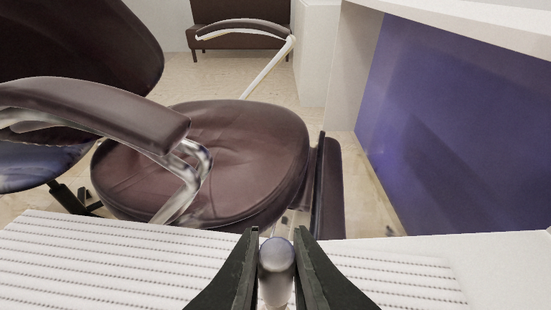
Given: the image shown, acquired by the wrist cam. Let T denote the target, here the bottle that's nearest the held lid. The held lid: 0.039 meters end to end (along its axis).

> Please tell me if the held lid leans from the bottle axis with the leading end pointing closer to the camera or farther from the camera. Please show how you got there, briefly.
Leading end at (275, 289)
30 mm back along its center line: (276, 262)
If it were straight, that would be at (275, 258)
The difference has a component of 4.2 px closer to the camera
At about 2.52 px/mm, that's 4.2 / 2.52 = 1.7 mm
Its tail end leans asin(1.7 / 30) = 3° that way, so its leading end points farther from the camera
So: farther

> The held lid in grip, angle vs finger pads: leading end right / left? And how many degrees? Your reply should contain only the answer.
0 degrees
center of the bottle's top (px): (276, 300)
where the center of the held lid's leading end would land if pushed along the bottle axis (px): (275, 300)
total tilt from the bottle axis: 3 degrees
